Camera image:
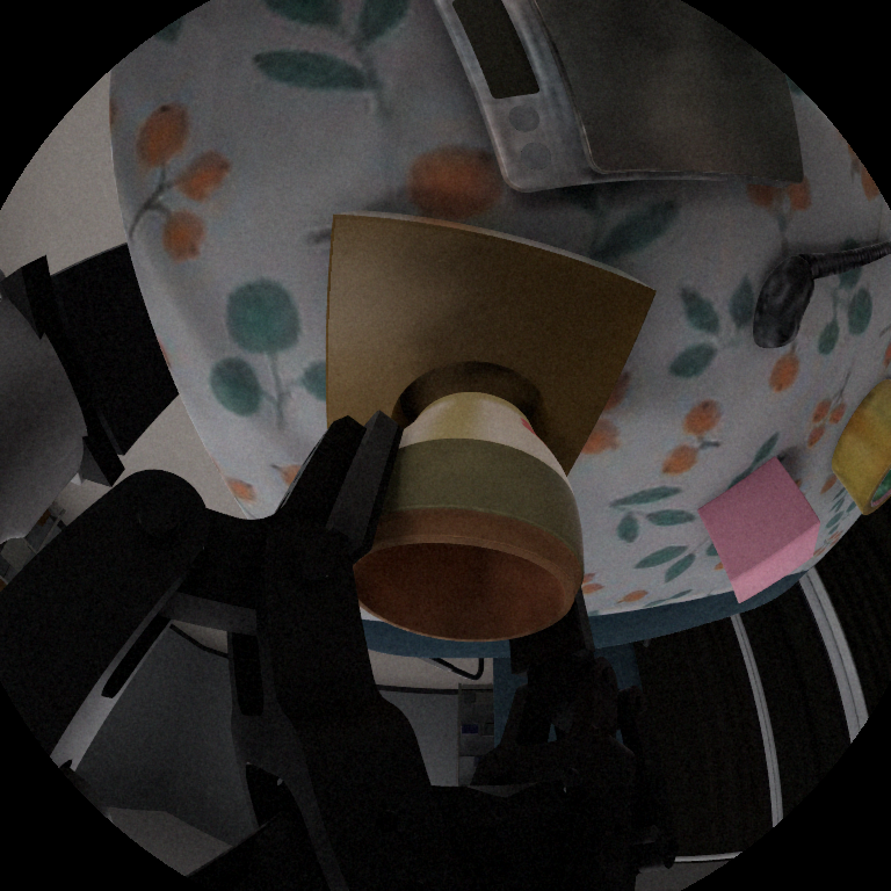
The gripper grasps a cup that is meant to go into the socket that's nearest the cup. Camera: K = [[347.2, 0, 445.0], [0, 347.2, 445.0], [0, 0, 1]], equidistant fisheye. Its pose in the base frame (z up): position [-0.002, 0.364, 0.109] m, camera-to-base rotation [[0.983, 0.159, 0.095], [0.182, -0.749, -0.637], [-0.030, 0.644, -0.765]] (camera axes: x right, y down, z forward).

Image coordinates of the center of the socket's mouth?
(470, 434)

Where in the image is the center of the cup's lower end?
(473, 444)

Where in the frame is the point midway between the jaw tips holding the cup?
(463, 515)

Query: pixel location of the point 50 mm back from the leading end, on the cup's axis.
(458, 581)

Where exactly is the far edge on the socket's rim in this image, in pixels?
(473, 489)

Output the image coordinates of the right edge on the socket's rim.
(550, 430)

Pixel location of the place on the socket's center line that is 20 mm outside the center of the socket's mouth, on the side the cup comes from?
(472, 475)

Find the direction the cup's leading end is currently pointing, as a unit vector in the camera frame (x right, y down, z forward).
[0.12, -0.62, 0.77]

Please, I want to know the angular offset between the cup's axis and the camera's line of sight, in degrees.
39 degrees

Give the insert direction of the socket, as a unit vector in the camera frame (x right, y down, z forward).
[0.03, -0.64, 0.76]

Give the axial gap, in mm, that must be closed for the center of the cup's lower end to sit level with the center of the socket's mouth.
7.0 mm

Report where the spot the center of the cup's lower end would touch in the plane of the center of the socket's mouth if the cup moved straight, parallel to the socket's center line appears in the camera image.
(472, 431)

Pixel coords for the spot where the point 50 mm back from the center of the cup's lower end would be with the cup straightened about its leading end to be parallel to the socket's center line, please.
(478, 584)

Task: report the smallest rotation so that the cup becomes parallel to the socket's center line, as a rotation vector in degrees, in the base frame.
[0, 5, 0]

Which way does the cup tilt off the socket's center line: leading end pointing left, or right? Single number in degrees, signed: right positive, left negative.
5

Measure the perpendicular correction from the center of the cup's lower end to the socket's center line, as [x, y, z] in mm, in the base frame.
[-0.2, -1.4, 0.0]

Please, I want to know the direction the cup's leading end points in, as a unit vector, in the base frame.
[0.09, 0.00, -1.00]

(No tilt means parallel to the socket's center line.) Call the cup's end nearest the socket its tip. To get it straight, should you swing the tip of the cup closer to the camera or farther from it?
closer

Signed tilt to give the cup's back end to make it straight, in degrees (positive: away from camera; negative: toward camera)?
+2°

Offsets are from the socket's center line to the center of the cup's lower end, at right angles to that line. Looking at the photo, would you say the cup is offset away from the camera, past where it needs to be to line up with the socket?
No

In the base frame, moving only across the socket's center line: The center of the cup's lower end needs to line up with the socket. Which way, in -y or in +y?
-y

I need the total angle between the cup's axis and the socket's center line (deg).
5 degrees
